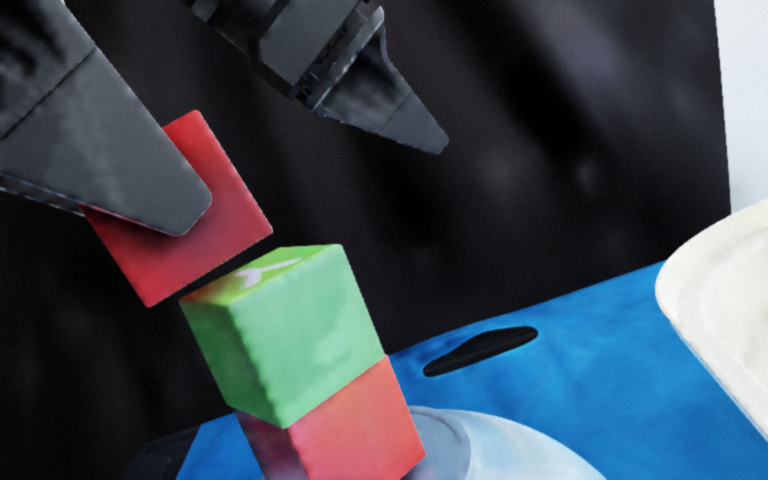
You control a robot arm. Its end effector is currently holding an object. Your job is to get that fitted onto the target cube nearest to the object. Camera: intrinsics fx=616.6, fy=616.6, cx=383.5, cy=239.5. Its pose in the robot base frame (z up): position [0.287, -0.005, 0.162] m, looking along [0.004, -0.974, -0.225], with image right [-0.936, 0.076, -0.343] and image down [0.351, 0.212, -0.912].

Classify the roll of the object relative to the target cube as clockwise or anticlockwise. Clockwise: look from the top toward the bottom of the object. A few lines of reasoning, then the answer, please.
Across its bottom, its midline runs from [155, 302] to [270, 232]
Matched to the target cube, that would run from [157, 302] to [264, 234]
So it's rolled about 22° clockwise
Answer: clockwise
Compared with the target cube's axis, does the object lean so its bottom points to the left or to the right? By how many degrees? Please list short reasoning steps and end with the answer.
Bottom at [214, 266]
10 mm back along its center line: [189, 229]
If it were straight, that would be at [196, 226]
The difference has a component of 7.1 px to the left
At about 4.6 px/mm, that's 7.1 / 4.6 = 1.5 mm
Its top leans asin(1.5 / 10) = 9° that way, so its bottom points to the right
Answer: right, 9 degrees
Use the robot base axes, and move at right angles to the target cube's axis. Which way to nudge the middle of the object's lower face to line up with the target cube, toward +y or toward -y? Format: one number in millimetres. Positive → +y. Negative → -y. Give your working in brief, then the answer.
Move to the right ≈ 8.4 mm, along [-0.97, -0.24, 0.00]
Move away from the viewer ≈ -3.1 mm, along [0.24, -0.97, 0.00]
y: 8.4 × -0.24 + -3.1 × -0.97 = 1.0 mm
Answer: 1.0
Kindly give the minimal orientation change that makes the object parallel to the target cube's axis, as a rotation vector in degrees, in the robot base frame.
[-5, -10, 0]
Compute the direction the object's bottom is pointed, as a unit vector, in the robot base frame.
[-0.18, 0.09, -0.98]
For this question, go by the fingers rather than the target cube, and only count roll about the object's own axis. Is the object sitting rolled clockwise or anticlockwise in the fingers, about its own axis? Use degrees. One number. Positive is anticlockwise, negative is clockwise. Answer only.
-6
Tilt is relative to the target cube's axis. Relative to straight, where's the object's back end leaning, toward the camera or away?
It's leaning away from the camera.
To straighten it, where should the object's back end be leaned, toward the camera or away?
It should be leaned toward the camera.
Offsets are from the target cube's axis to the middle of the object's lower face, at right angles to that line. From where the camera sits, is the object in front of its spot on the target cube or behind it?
behind
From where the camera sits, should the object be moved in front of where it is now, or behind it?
in front
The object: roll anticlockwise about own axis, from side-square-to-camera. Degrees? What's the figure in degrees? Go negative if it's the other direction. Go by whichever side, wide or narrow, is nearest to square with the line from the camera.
-2
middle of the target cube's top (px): [257, 271]
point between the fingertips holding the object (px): [191, 229]
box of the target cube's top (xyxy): [176, 242, 342, 305]
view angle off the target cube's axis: 79 degrees
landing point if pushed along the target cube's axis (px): [221, 284]
